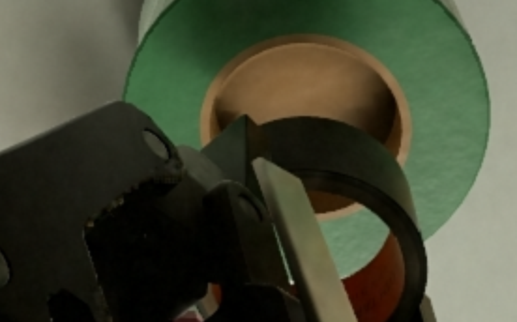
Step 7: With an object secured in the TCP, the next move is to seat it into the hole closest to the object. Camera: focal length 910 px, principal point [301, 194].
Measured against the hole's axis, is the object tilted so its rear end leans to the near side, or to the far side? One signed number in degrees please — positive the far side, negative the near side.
-2.9
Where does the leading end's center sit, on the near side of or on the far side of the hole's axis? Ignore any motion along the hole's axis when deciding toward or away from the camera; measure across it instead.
Far side
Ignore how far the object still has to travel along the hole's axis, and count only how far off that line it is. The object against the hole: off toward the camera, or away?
away
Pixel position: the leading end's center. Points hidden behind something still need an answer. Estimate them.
[306, 213]
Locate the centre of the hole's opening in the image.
[306, 133]
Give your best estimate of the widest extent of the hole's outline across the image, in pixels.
192 px
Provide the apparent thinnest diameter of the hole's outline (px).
170 px
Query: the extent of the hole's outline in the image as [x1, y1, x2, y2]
[209, 43, 401, 214]
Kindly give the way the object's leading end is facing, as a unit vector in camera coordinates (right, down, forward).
[-0.01, -0.48, 0.88]
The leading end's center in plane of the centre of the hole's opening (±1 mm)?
No
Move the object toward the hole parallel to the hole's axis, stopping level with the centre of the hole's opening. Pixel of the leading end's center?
[304, 144]
